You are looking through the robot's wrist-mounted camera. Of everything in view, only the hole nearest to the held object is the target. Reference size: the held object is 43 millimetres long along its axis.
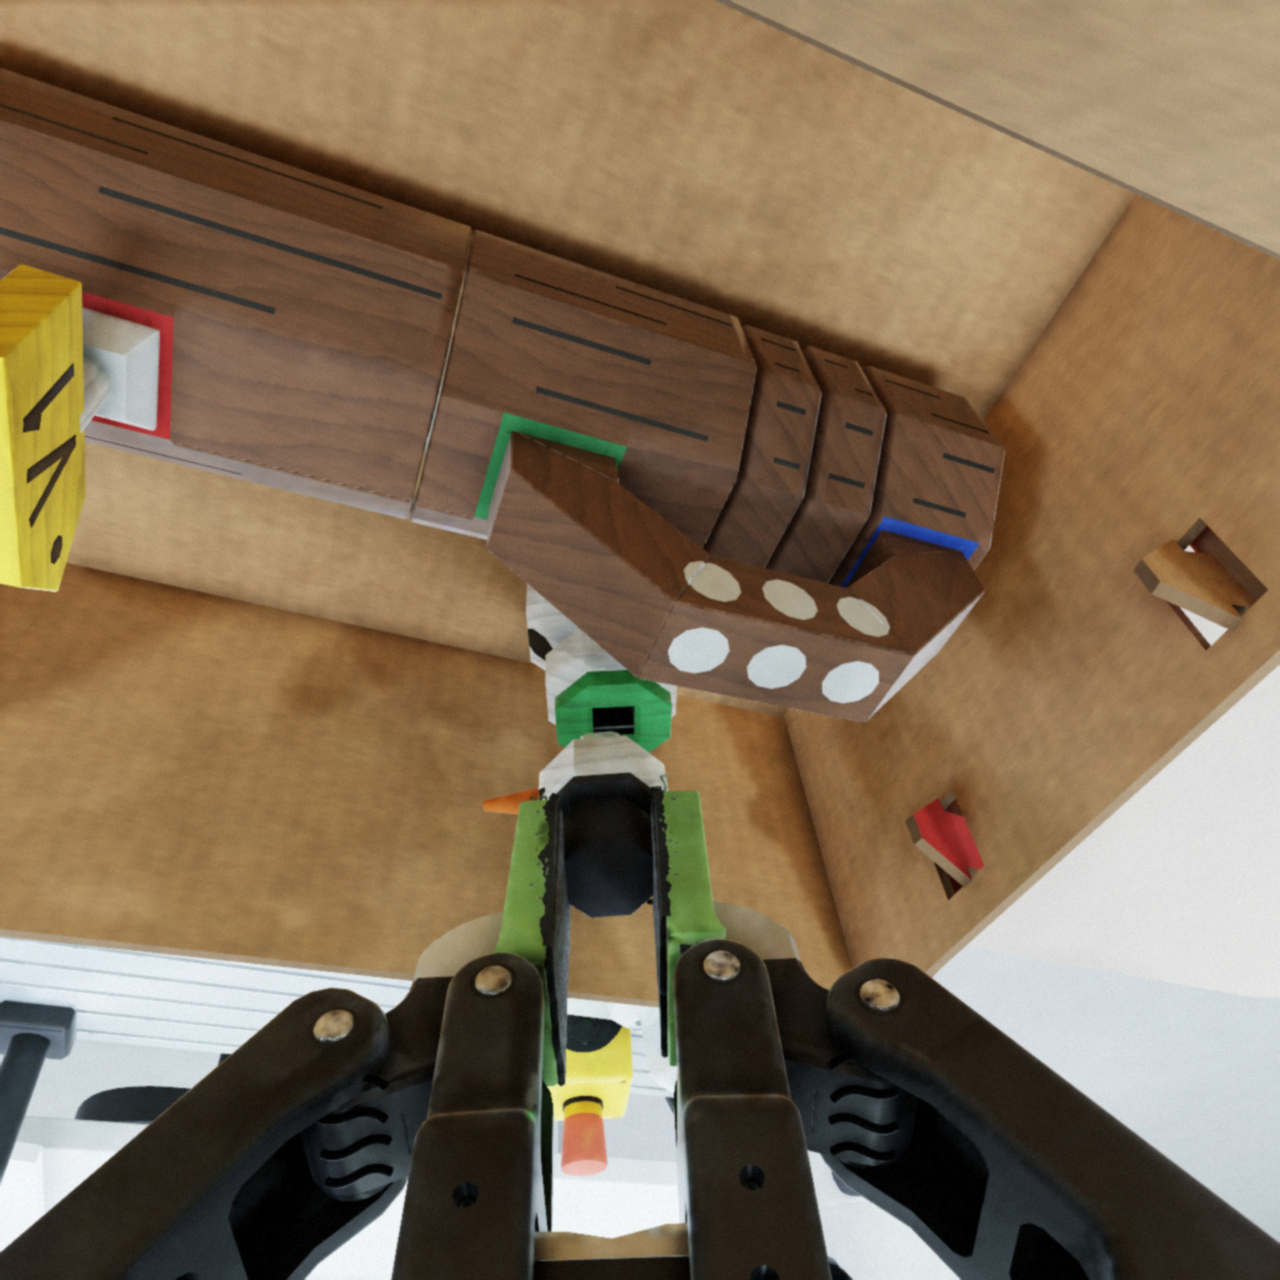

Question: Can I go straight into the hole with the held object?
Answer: Not yet. Swing the held object's tail end 16° away from the viewer, pivoting on its leading end. Move the held object 3.1 mm to the right and 0.7 mm away from the viewer. Then slide it straight in.
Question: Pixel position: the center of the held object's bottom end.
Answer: (600, 742)
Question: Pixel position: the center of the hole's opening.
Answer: (613, 725)
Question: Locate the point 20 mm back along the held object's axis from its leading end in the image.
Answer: (603, 798)
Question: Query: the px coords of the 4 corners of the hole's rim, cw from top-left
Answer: (589, 710), (637, 707), (637, 740), (590, 742)
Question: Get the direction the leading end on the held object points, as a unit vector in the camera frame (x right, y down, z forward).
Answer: [-0.07, -0.44, 0.90]
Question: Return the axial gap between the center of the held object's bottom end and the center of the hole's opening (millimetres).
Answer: 5.4
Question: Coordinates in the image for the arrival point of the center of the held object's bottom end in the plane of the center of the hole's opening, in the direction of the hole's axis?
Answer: (599, 724)
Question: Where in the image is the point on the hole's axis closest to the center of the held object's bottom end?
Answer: (615, 744)
